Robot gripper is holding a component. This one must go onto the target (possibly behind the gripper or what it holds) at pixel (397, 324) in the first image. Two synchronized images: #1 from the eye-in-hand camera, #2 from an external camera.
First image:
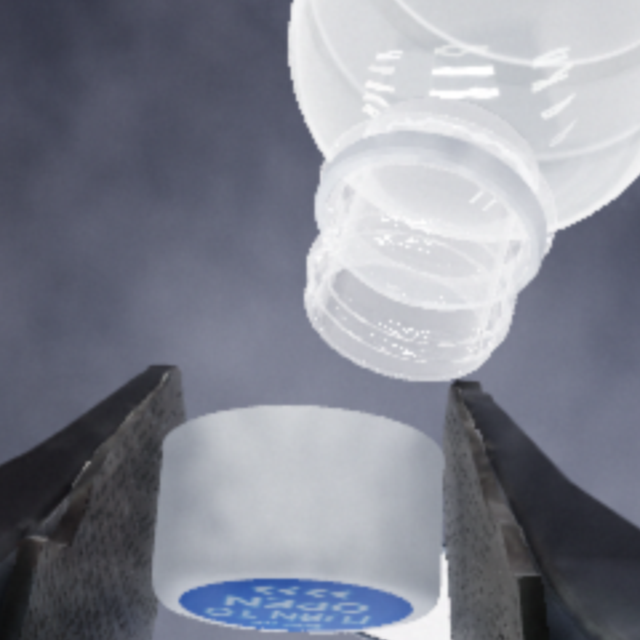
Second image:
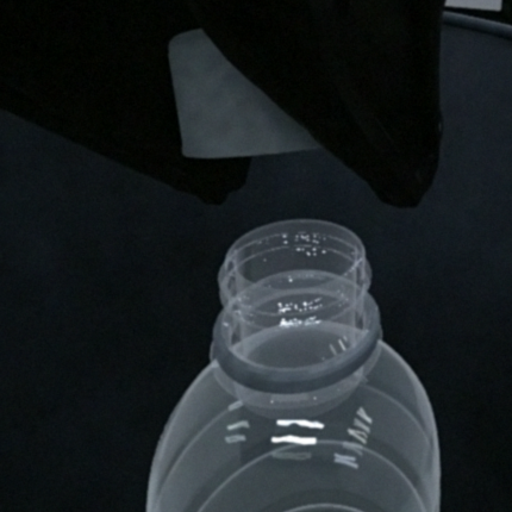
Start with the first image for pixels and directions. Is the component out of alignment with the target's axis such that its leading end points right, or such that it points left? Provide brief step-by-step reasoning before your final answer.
Leading end at x=303, y=457
10 mm back along its center line: x=298, y=546
If it were straight, that would be at x=275, y=536
The difference has a component of 25.1 px right
At about 9.43 px/mm, that's 25.1 / 9.43 = 2.7 mm
Its rear end leans asin(2.7 / 10) = 16° that way, so its leading end points left
=> Left
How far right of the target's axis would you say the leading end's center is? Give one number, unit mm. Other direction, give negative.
-5.6
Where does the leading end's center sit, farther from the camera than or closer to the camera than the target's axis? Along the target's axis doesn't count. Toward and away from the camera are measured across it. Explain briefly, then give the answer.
The first image: leading end at x=303, y=457, target at x=397, y=324
The second image: leading end at x=295, y=140, target at x=297, y=251
Let g be the gap along the axis, d the offset away from the first image's camera, and s the offset to the right in the first image
s ≈ -5.6 mm
In the first image it looks 17.1 mm out along the axis: 0.81 g + 0.59 d + 0.01 s = 17.1
In the second image it looks 0.3 mm across the axis (right is positive): 0.67 d - 0.75 s = 0.3
Solving: g = 25.4 mm, d = -5.8 mm
=> Closer
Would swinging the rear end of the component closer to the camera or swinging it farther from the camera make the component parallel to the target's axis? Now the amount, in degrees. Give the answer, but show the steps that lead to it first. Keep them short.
If it were straight, the component would be seen about 61° from end-on
It's seen about 71° from end-on
Its rear end leans 71 - 61 = 10° farther from the camera, so its leading end points closer to the camera
=> 10° closer
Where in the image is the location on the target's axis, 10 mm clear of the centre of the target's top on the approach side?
x=377, y=387
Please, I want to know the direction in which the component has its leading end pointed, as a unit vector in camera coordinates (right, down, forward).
[0.03, -0.90, 0.44]
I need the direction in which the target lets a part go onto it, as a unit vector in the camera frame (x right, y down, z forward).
[0.27, -0.77, 0.58]
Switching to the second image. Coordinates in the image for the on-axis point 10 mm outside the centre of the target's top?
x=295, y=204
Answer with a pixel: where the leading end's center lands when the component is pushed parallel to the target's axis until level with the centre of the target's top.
x=300, y=277
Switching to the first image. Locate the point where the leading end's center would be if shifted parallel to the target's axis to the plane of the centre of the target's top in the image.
x=363, y=283
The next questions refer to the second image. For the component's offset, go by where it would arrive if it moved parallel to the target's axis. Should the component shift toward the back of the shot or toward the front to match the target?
Toward the back
